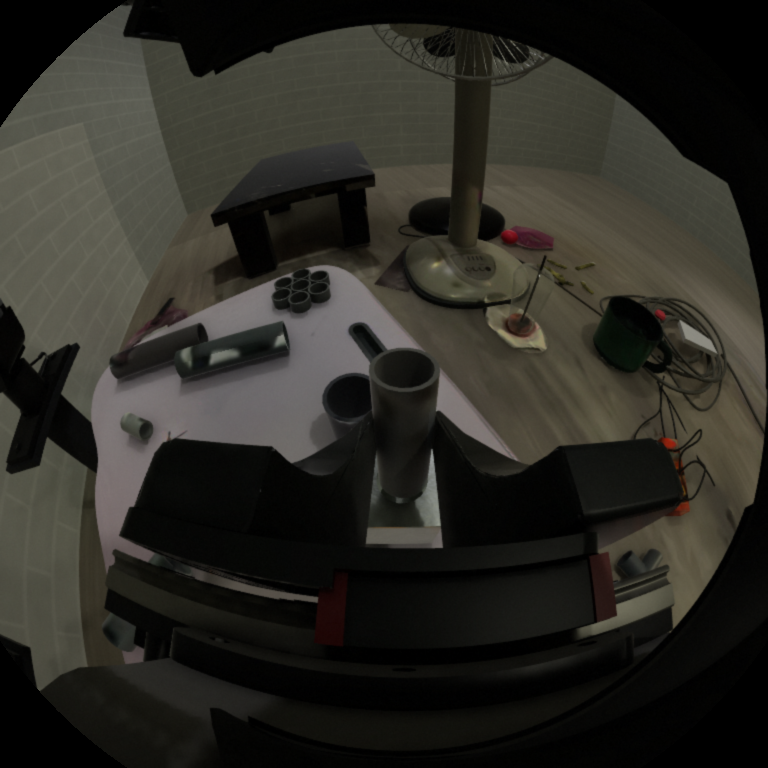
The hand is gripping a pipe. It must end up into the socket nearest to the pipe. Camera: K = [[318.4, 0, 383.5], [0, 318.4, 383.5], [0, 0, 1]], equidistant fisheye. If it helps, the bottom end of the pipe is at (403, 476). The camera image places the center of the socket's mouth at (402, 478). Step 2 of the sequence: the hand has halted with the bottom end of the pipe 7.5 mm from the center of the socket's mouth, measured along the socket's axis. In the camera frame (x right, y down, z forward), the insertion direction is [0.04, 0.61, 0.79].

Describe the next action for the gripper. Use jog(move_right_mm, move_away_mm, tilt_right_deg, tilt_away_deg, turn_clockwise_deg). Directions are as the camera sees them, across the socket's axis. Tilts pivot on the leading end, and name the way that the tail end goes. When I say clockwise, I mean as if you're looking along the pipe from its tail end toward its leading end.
jog(-0.6, 1.6, 0, -11, 0)

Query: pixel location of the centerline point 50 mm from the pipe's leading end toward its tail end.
(404, 414)

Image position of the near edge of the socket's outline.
(401, 503)

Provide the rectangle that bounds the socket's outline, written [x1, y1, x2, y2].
[376, 455, 427, 503]

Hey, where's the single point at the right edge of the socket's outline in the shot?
(428, 479)

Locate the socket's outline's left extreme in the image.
(376, 478)

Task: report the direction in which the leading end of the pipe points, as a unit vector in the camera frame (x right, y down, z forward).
[0.04, 0.75, 0.66]

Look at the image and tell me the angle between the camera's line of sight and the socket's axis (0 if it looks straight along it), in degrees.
21°

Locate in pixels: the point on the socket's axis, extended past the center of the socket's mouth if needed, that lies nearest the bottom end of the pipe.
(402, 474)

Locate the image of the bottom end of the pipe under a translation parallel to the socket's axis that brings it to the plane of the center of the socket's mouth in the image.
(403, 481)

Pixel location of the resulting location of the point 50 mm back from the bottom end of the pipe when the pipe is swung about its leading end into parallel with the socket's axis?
(404, 433)
